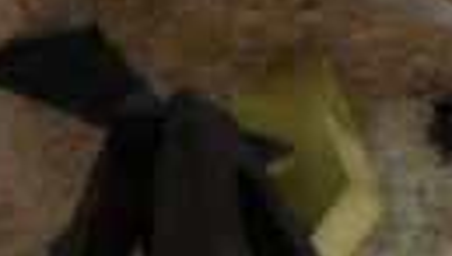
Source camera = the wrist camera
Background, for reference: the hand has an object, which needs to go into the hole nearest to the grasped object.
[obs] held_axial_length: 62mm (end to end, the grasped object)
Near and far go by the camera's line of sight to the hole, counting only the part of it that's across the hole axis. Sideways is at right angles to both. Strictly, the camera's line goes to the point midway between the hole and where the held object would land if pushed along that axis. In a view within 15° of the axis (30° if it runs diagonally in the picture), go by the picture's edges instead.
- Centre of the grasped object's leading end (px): (258, 168)
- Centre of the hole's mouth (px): (264, 172)
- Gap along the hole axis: 3.4 mm
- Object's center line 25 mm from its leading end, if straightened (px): (211, 144)
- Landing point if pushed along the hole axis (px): (263, 171)

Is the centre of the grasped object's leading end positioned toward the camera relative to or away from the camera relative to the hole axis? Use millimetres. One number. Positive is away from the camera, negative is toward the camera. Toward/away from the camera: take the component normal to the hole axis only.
0.4

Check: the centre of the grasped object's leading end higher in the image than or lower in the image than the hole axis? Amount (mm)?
0.1 mm higher

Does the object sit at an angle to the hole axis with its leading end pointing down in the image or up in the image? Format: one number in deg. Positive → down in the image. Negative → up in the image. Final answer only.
1

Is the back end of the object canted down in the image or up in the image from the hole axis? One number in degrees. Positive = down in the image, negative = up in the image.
-1

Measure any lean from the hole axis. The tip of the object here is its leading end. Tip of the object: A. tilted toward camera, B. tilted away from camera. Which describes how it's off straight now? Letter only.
A

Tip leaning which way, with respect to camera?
Toward the camera.
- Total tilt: 17 degrees
